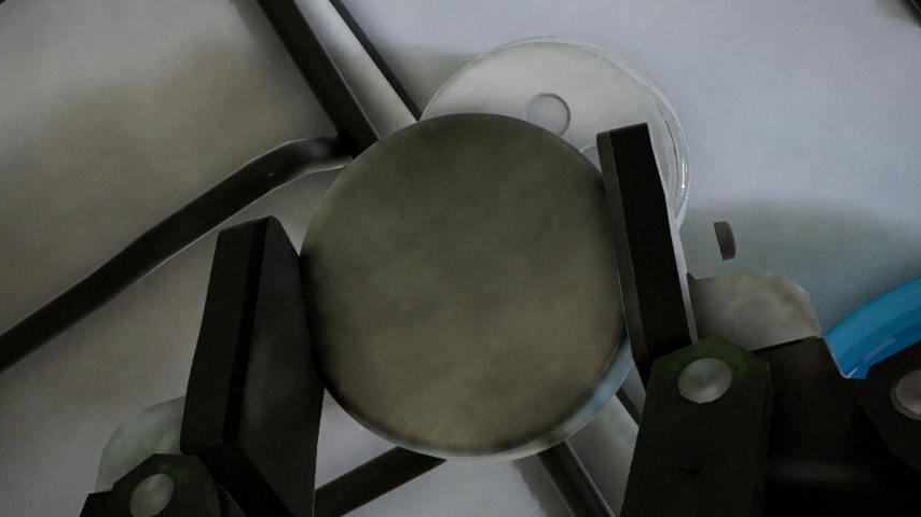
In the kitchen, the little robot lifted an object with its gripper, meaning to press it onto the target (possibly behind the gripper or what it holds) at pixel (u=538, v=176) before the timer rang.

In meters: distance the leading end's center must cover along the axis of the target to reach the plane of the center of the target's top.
Hard to tell when looking along the axis: probably 0.004 to 0.024 m. A look from the side would help.
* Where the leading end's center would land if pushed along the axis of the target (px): (492, 289)

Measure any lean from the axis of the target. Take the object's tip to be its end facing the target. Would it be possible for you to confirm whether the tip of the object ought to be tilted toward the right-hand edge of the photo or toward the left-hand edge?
It ought to be tilted toward the left-hand edge.
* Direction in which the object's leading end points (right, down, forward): [0.25, 0.24, 0.94]
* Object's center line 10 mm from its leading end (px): (466, 283)

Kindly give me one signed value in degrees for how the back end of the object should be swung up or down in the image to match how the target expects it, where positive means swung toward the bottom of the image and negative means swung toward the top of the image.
+16.2°

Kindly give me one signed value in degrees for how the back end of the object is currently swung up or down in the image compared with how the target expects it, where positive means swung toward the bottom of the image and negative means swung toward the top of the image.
-16.2°
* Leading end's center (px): (482, 297)

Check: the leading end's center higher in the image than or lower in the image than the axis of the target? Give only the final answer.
Lower

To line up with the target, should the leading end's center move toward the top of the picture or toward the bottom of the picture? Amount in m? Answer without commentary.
Up, 0.016 m
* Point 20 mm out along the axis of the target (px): (521, 179)
